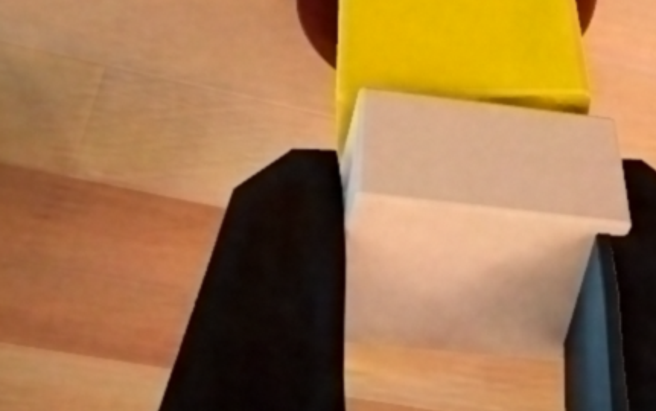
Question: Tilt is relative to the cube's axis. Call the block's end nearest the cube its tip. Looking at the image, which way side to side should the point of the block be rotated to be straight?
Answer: Left

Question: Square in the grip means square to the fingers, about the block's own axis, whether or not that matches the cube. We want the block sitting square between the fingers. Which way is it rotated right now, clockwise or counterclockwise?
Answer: Right now it's rotated clockwise, by 7.7°.

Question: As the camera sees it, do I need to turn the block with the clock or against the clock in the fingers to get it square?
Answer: against

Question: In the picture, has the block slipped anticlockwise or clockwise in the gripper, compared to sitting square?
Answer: clockwise

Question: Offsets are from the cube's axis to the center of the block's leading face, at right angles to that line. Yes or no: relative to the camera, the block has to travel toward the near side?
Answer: No

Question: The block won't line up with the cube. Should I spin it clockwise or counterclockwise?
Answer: Spin it 9.6° counterclockwise.

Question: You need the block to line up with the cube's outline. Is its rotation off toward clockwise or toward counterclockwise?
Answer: It's off toward clockwise.

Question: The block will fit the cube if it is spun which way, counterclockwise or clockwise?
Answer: counterclockwise
